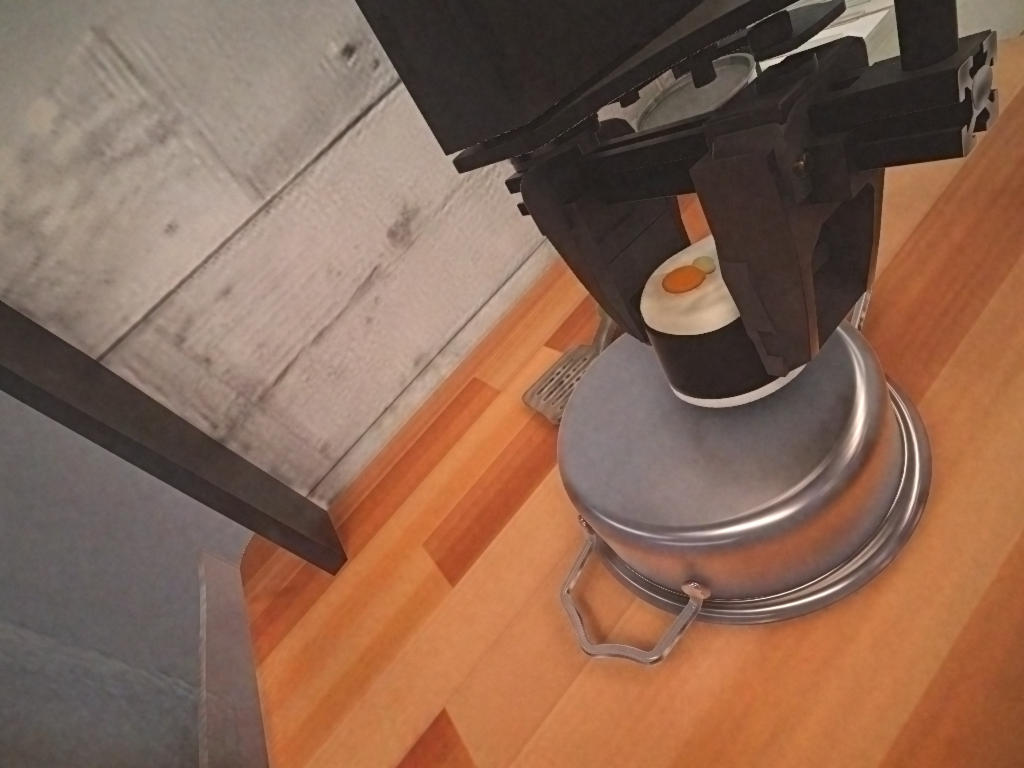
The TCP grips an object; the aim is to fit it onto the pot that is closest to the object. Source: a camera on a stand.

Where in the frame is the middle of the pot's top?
(688, 396)

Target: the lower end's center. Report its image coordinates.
(738, 356)

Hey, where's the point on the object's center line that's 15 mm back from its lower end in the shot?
(721, 307)

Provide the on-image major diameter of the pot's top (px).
325

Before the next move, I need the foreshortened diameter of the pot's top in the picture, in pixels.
234

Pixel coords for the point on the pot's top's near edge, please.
(747, 527)

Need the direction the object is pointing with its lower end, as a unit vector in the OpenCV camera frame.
[0.47, 0.75, 0.47]

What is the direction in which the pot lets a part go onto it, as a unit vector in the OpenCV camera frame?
[0.55, 0.62, 0.56]

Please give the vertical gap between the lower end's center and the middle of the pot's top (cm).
0.87

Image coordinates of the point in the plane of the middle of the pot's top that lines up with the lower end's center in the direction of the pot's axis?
(748, 378)

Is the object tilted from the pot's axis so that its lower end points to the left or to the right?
Left

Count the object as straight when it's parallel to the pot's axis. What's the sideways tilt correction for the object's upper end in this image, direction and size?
Left, 5°

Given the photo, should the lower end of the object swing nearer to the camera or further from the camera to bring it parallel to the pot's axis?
Further

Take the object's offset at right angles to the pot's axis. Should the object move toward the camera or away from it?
away

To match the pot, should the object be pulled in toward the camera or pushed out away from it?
Pushed out
